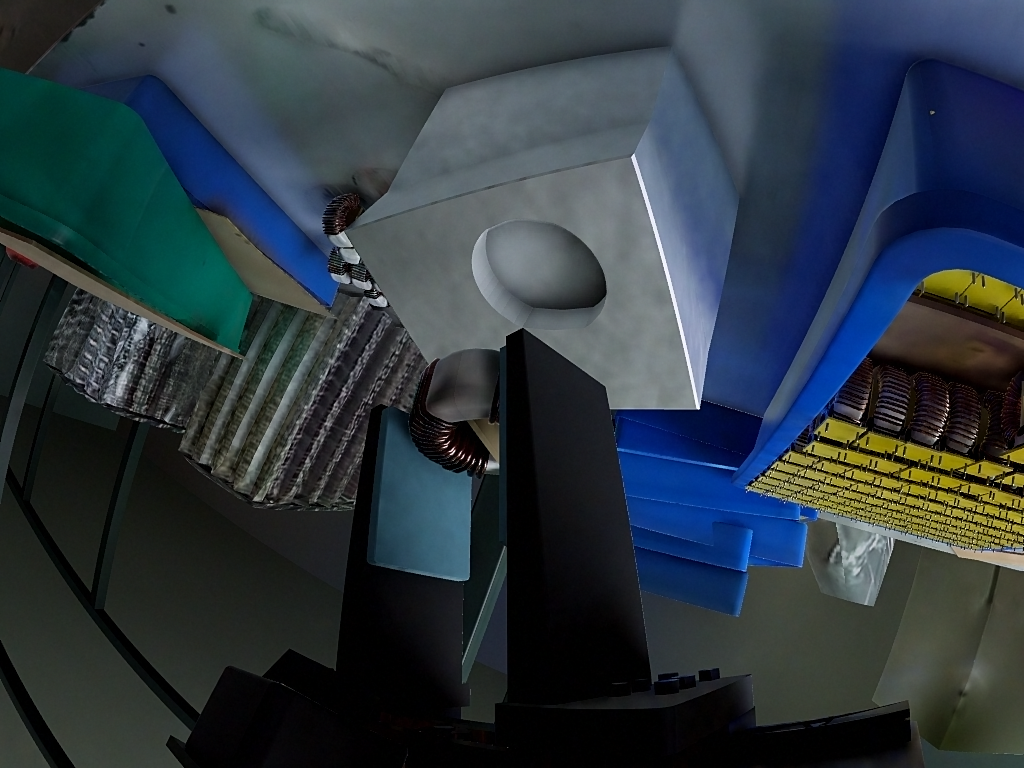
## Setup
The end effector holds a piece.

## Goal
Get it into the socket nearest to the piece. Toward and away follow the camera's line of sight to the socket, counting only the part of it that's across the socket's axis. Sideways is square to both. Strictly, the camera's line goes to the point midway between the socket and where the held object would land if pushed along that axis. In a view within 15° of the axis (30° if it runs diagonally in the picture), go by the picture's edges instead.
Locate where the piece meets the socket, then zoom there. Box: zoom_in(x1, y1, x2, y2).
zoom_in(330, 130, 760, 560)
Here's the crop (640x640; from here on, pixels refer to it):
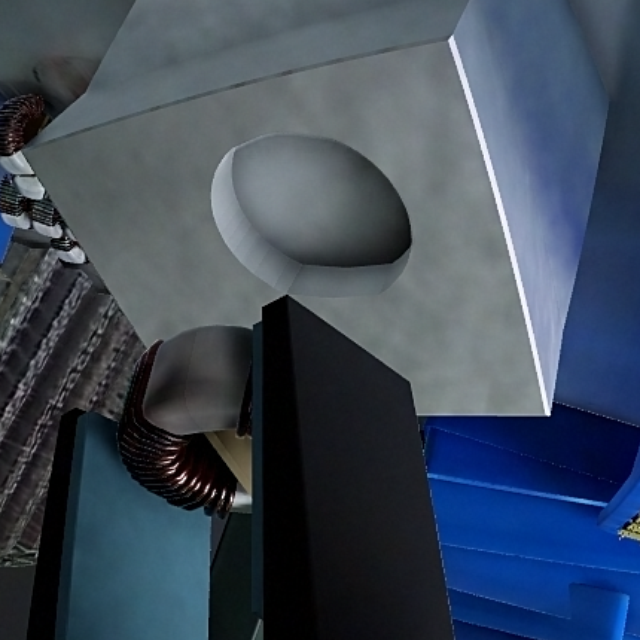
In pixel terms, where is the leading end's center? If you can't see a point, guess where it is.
(244, 385)
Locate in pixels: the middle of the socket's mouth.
(307, 223)
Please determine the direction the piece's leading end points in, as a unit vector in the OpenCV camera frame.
[0.10, -0.79, 0.61]
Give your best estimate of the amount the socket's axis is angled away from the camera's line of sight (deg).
41.2
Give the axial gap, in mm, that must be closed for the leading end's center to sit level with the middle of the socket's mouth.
38.8 mm
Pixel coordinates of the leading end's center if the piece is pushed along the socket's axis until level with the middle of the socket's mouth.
(320, 245)
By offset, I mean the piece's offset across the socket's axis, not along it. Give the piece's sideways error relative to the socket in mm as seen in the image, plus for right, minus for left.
+4.2 mm
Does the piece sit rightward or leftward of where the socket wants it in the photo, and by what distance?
Rightward, 4.2 mm
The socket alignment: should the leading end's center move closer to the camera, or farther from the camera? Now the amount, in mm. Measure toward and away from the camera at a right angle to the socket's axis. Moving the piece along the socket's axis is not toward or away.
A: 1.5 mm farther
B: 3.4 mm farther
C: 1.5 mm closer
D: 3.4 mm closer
D
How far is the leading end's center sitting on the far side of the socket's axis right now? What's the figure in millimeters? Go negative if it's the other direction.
3.4
